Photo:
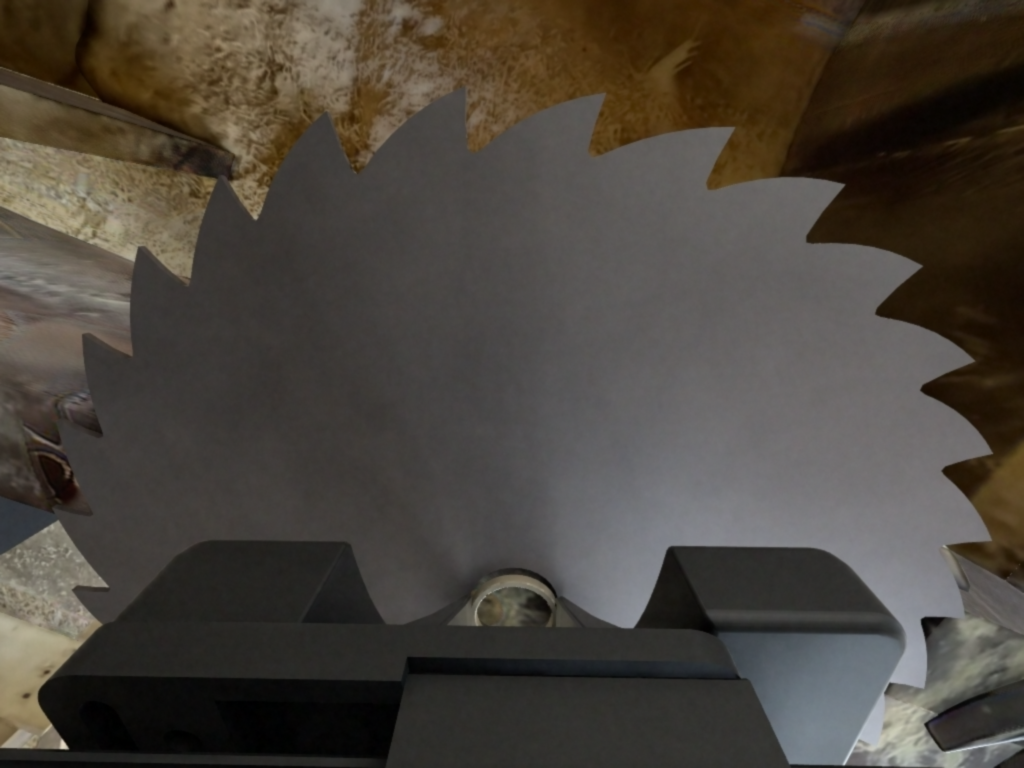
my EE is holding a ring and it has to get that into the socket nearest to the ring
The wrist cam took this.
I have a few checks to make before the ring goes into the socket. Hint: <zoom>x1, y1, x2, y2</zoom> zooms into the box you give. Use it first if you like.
<zoom>440, 520, 590, 670</zoom>
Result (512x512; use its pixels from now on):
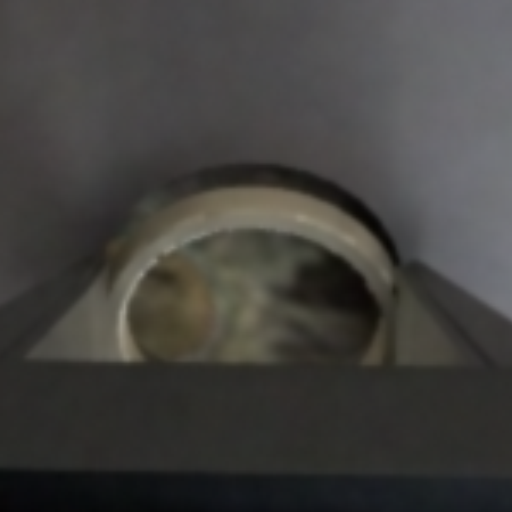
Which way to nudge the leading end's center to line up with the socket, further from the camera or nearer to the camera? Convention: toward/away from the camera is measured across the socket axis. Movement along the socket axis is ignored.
nearer
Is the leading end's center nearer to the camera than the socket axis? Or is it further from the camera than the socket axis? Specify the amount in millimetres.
2.0 mm further
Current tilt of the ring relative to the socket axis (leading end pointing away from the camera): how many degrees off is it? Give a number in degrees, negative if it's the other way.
0
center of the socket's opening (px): (251,286)
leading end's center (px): (252,308)
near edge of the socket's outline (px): (253,161)
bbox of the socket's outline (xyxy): [101, 163, 402, 402]
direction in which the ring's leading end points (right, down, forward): [0.02, -0.31, 0.95]
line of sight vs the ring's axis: 45 deg
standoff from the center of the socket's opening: 0.7 mm
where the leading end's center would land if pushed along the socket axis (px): (252,302)
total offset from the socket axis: 2.0 mm
